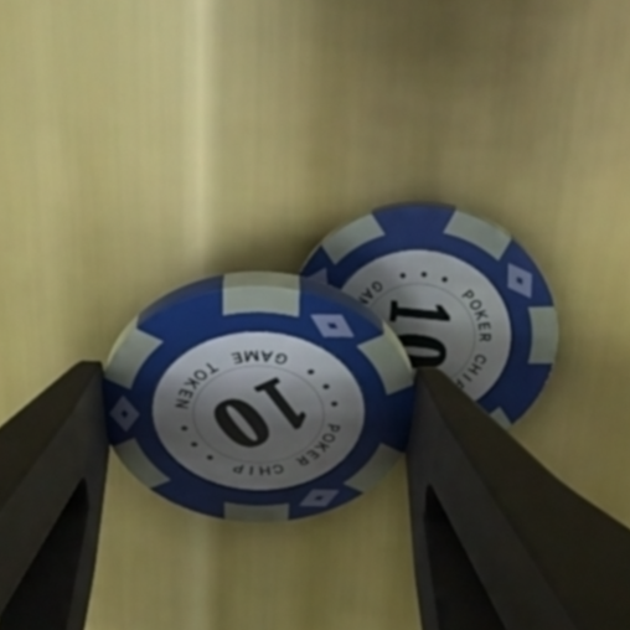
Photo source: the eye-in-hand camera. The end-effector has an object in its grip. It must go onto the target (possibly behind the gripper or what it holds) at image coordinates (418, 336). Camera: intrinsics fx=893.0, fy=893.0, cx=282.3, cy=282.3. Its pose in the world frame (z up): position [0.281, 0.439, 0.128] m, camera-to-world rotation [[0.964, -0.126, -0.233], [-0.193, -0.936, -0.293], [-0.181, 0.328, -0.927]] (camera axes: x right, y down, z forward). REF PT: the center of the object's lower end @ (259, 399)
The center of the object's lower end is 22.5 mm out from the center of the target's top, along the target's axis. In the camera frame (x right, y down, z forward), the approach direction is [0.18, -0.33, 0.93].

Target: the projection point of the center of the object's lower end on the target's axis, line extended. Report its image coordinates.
(410, 404)
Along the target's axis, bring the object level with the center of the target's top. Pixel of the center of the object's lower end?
(289, 333)
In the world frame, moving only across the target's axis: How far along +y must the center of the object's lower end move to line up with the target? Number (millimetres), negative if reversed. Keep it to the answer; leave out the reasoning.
-3
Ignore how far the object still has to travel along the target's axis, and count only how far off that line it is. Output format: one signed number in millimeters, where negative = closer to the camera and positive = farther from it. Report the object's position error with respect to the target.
5
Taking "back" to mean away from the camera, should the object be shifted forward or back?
forward
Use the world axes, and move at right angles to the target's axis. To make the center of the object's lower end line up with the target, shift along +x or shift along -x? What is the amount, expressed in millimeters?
+x, 19 mm
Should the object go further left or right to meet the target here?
right
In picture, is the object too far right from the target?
No
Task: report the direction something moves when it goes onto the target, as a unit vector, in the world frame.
[0.00, 0.00, -1.00]
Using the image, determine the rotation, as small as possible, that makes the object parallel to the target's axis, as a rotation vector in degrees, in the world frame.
[-17, -7, 0]
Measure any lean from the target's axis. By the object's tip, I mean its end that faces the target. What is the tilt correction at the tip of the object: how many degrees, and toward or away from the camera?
12° away from the camera
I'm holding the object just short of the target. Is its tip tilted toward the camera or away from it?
Toward the camera.
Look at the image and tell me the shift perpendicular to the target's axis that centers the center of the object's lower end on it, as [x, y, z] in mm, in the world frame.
[19.4, -2.8, 0.0]
